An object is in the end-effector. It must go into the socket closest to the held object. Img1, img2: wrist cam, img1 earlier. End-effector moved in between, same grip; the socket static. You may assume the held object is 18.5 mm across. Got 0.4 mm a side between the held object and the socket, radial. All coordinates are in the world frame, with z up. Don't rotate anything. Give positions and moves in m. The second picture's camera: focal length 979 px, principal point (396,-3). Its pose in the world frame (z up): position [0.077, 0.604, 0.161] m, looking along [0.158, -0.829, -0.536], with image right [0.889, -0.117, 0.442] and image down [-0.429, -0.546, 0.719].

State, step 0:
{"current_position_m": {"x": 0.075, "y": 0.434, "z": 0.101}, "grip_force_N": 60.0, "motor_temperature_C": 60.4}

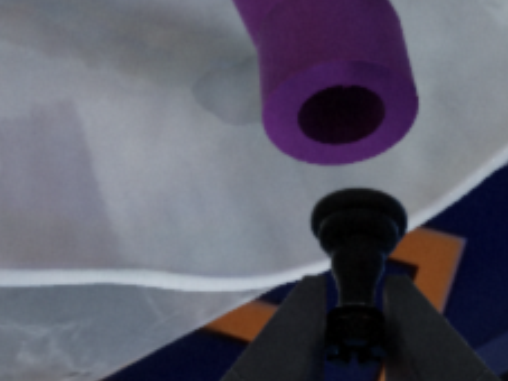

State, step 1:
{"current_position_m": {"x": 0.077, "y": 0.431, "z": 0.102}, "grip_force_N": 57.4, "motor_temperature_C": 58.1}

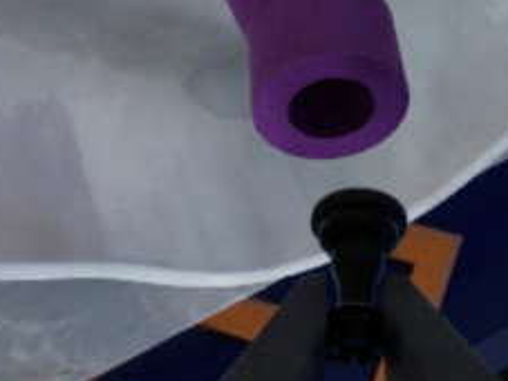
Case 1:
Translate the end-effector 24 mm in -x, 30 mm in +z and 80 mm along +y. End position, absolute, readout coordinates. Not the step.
{"x": 0.053, "y": 0.511, "z": 0.132}
